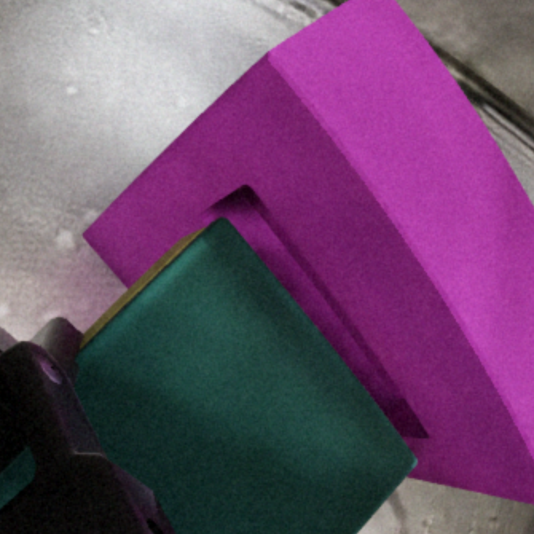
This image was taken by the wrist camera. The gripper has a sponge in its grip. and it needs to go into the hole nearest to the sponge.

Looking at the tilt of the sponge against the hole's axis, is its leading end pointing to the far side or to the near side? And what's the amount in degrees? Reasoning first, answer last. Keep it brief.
Leading end at (306, 343)
30 mm back along its center line: (212, 444)
If it were straight, that would be at (213, 440)
The difference has a component of 3.4 px to the far side
At about 1.09 px/mm, that's 3.4 / 1.09 = 3.1 mm
Its tail end leans asin(3.1 / 30) = 6° that way, so its leading end points to the near side
So: near side, 6°
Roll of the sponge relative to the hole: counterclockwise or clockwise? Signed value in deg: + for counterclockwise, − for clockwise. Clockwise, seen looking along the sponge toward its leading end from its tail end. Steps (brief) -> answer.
Across its leading end, its midline runs from (202, 223) to (391, 449)
Matched to the hole, that would run from (201, 223) to (392, 449)
So it's rolled about 1° clockwise
So: -1
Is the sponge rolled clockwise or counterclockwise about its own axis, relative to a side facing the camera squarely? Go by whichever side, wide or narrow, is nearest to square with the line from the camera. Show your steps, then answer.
Across its leading end, its midline runs from (202, 223) to (391, 449)
Square to the camera, that would run from (191, 239) to (418, 452)
So it's rolled about 21° clockwise
So: clockwise
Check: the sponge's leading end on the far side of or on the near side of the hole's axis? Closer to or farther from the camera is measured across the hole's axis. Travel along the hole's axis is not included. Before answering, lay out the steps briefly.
Leading end at (306, 343), hole at (317, 324)
Gap along the axis ≈ 6.3 mm
Pushed straight in, it lands at (324, 325)
Its miss has a component of 4.2 px to the near side
Scale that way ≈ 2.04 px/mm
Offset = 4.2 / 2.04 = 2.1 mm
So: near side
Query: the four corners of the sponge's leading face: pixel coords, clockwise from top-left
(184, 232), (226, 213), (425, 460), (363, 441)
